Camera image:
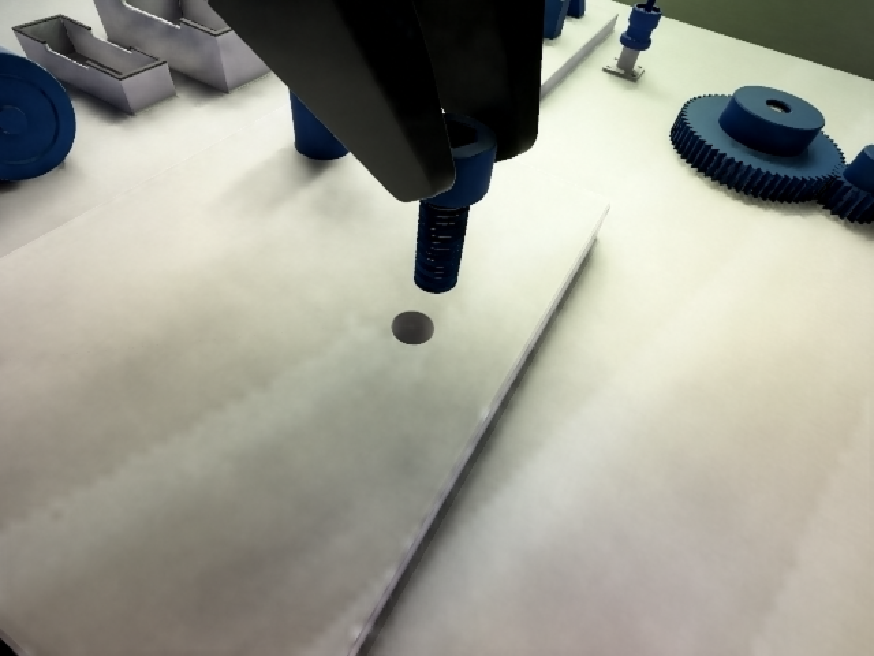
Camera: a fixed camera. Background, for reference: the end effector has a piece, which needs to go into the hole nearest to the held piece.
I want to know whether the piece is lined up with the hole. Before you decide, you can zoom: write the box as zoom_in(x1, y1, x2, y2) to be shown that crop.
zoom_in(260, 100, 560, 400)
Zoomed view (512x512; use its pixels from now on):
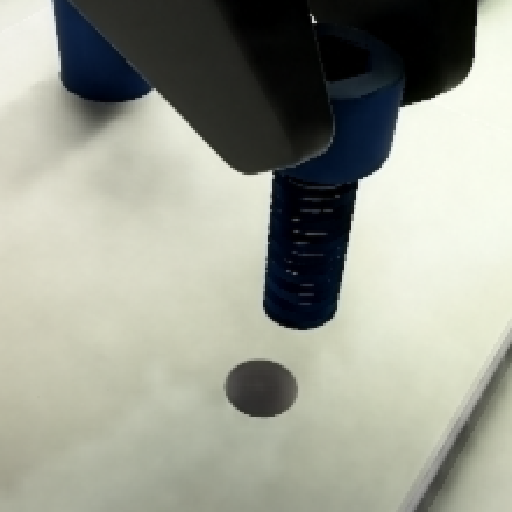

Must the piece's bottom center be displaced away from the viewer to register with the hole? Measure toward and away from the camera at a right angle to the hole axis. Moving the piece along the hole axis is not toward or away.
Yes

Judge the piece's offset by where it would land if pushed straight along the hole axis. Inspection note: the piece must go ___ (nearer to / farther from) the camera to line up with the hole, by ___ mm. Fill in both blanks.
Farther from, 1.3 mm

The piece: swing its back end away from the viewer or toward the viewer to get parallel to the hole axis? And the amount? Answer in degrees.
Toward, 1°

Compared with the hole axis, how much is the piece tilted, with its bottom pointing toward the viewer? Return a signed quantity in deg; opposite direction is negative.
1

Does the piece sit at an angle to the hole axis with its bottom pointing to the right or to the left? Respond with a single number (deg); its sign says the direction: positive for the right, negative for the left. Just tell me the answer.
1

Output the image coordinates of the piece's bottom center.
[300, 305]

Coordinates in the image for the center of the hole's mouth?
[261, 387]

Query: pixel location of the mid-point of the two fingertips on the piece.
[359, 128]

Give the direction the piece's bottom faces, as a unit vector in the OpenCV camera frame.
[-0.09, 0.64, 0.76]

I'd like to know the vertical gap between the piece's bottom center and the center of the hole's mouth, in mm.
16.6 mm

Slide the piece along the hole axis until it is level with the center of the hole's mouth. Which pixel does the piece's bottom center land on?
[285, 398]
